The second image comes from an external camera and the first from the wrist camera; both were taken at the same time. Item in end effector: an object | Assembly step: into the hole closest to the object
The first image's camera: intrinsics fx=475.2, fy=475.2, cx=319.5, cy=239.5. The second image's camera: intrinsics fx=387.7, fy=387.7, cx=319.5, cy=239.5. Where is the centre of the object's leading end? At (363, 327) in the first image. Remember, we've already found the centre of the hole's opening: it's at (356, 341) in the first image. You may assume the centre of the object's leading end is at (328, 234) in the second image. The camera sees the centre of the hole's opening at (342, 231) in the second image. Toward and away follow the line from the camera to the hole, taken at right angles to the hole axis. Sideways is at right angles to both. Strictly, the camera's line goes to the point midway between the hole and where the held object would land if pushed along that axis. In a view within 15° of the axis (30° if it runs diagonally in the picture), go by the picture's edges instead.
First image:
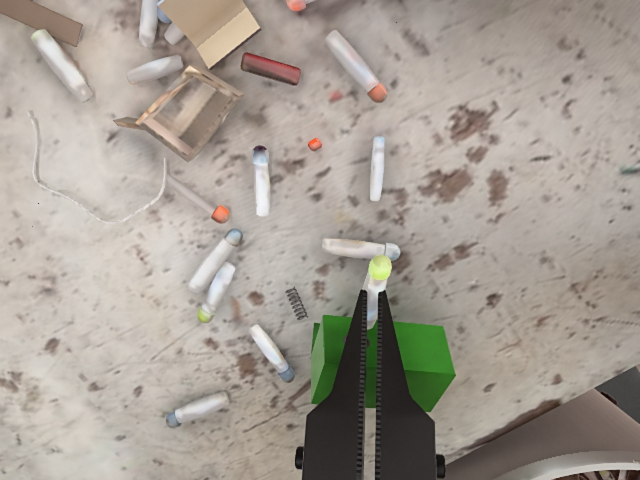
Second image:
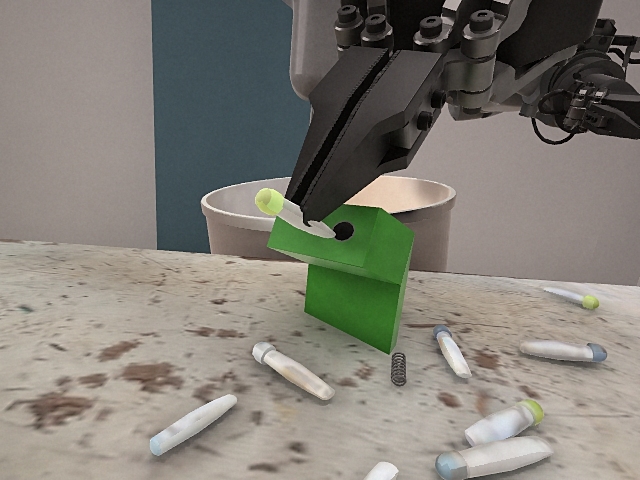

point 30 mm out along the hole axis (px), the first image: (382, 275)
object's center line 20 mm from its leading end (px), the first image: (375, 284)
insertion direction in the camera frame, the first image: [-0.17, 0.72, 0.68]
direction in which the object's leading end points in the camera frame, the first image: [-0.09, 0.72, 0.69]
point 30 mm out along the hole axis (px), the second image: (272, 191)
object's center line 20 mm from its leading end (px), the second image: (287, 210)
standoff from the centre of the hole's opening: 3.7 mm
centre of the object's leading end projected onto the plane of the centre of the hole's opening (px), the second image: (336, 238)
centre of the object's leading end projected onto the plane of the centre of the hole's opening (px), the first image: (361, 335)
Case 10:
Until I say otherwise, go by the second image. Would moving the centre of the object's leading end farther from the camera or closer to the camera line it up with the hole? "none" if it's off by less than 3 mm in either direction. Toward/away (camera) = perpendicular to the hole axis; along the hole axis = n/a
none
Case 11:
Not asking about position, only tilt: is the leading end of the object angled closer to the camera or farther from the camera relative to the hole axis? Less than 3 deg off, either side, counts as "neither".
farther
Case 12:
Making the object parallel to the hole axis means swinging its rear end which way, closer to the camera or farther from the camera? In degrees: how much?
5 deg farther
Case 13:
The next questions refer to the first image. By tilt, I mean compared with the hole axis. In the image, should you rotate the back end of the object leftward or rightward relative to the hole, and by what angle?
Rightward, 4°
